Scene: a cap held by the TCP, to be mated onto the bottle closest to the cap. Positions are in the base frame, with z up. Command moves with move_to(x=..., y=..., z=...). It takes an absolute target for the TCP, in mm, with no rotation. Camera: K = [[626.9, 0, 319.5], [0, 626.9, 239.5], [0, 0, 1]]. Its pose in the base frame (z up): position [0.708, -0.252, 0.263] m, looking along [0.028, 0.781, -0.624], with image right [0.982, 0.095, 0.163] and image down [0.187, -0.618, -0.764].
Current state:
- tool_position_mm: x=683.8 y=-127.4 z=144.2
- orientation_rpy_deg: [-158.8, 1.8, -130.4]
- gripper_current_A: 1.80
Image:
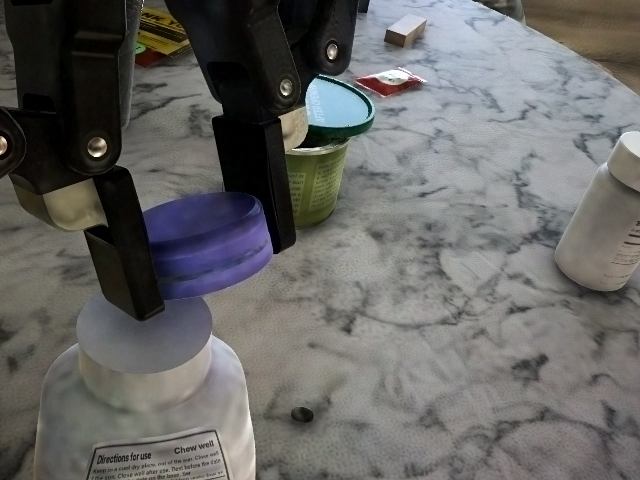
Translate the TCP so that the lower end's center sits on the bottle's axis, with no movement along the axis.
move_to(x=672.3, y=-140.4, z=144.2)
